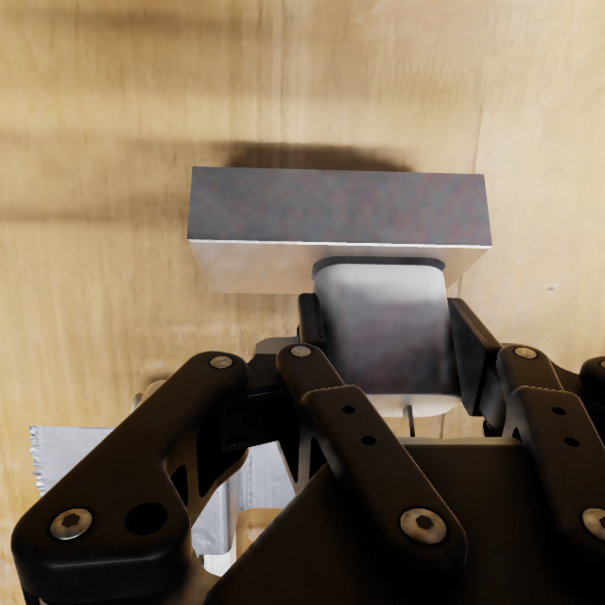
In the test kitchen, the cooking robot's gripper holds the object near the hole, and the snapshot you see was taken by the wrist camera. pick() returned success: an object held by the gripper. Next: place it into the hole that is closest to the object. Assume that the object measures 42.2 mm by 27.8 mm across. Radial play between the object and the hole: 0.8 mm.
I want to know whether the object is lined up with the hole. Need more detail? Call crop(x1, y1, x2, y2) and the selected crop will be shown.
crop(230, 150, 520, 440)
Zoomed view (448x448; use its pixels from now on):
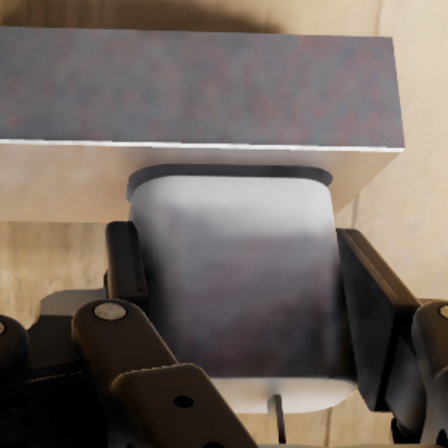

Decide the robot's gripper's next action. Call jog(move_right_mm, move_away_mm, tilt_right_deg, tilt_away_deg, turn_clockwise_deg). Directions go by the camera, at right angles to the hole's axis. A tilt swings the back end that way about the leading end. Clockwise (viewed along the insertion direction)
jog(0.0, 0.4, -2, 9, -1)

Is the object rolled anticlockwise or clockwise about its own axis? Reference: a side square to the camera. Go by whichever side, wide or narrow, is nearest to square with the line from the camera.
clockwise
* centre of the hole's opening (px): [225, 189]
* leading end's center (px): [226, 207]
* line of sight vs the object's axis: 62°
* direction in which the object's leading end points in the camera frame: [-0.01, -0.90, 0.44]
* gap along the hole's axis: 4.3 mm
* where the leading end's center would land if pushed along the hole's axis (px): [225, 189]
